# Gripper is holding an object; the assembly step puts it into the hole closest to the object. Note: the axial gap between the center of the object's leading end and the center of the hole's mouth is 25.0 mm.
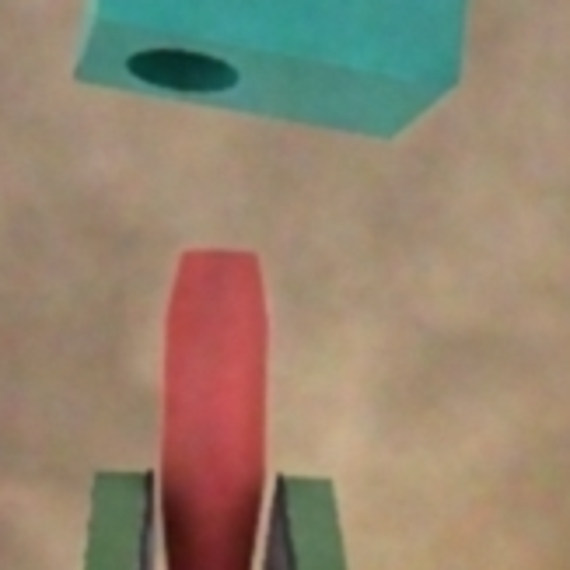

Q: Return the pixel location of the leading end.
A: (219, 253)
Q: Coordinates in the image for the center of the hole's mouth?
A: (182, 71)
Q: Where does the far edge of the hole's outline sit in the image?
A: (181, 91)
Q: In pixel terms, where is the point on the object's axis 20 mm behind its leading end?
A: (215, 387)
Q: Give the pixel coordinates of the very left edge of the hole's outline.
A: (124, 64)
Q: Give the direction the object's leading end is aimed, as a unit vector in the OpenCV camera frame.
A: [0.03, -1.00, -0.01]
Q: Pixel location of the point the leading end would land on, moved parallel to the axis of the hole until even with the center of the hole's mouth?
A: (238, 93)
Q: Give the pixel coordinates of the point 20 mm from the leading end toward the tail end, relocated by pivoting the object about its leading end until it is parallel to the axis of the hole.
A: (204, 385)
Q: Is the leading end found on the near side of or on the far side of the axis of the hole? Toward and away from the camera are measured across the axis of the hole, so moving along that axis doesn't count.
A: Far side
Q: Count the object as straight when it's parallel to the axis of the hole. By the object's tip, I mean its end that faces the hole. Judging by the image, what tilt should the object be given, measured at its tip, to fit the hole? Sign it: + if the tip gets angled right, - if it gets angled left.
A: 5°
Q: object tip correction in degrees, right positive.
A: 5
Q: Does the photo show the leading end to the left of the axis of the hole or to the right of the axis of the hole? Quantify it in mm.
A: 9 mm right
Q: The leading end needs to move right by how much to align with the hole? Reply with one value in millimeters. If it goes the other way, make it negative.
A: -9
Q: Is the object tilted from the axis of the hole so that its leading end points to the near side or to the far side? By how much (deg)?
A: 7° to the near side
